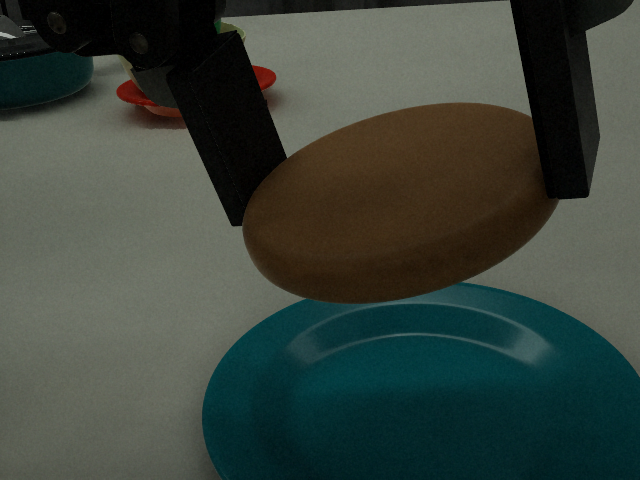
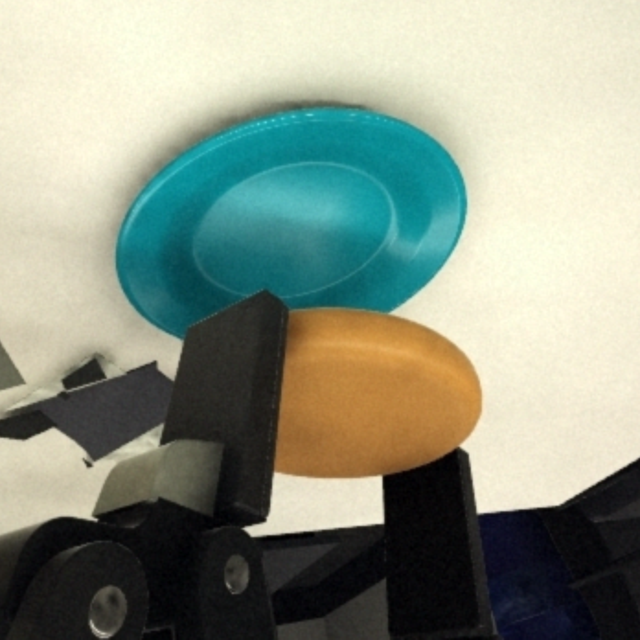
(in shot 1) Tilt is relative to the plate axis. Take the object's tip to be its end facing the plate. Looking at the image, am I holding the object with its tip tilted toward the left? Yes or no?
No

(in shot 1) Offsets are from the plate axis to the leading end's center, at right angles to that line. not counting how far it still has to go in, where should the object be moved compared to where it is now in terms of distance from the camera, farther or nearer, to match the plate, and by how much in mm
nearer, 3 mm

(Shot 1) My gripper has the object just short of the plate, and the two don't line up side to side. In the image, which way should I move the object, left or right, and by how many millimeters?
Right, 3 mm

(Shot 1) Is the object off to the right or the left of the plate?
It's off to the left.

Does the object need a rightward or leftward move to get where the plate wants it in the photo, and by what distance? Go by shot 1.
Rightward, 3 mm

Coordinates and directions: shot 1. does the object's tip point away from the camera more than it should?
yes

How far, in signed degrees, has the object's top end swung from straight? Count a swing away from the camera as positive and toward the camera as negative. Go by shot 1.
-7°

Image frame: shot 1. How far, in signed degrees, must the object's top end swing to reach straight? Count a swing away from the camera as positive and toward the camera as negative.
+7°
